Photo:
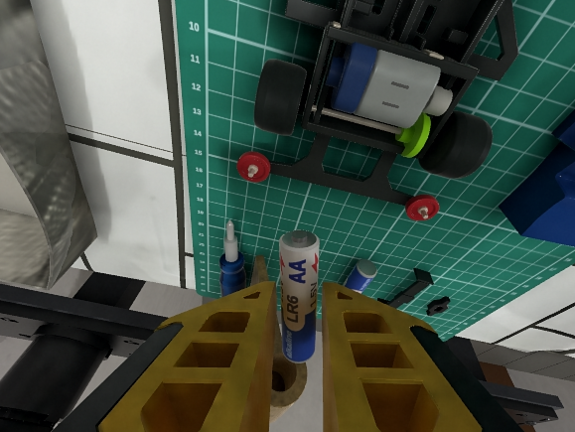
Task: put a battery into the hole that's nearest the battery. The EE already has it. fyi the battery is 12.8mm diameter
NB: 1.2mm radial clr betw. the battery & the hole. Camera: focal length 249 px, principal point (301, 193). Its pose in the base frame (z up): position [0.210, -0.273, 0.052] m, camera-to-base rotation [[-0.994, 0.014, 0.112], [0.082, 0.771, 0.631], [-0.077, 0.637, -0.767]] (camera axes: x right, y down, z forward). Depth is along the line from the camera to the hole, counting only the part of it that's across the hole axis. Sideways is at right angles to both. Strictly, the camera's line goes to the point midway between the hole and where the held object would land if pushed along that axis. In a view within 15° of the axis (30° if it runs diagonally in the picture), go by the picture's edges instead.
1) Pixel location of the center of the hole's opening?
(280, 371)
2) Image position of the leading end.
(298, 348)
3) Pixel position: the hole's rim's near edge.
(270, 387)
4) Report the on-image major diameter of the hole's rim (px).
39 px
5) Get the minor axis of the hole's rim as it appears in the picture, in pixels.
32 px
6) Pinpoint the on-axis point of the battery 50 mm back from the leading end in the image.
(299, 236)
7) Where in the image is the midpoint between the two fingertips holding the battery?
(299, 290)
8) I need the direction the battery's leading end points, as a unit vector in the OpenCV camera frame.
[-0.01, 0.93, 0.36]
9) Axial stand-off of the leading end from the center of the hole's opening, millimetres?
30.6 mm
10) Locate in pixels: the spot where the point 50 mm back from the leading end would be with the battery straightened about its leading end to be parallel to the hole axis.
(340, 283)
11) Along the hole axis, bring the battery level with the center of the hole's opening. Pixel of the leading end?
(284, 371)
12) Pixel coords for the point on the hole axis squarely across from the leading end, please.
(294, 348)
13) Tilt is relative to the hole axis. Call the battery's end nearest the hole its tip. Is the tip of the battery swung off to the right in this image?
Yes.
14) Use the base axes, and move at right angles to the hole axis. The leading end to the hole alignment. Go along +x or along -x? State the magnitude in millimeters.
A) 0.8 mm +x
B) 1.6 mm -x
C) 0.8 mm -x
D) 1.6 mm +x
D
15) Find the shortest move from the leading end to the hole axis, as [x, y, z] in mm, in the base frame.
[1.6, -0.5, 0.2]
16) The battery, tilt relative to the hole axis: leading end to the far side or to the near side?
near side
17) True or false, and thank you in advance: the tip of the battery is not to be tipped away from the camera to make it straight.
False
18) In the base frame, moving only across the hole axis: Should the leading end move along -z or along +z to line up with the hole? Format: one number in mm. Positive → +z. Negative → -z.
0.2
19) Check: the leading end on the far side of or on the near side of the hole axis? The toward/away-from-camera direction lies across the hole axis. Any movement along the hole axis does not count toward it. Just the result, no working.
far side
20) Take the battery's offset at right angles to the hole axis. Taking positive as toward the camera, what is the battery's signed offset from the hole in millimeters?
-1.0 mm
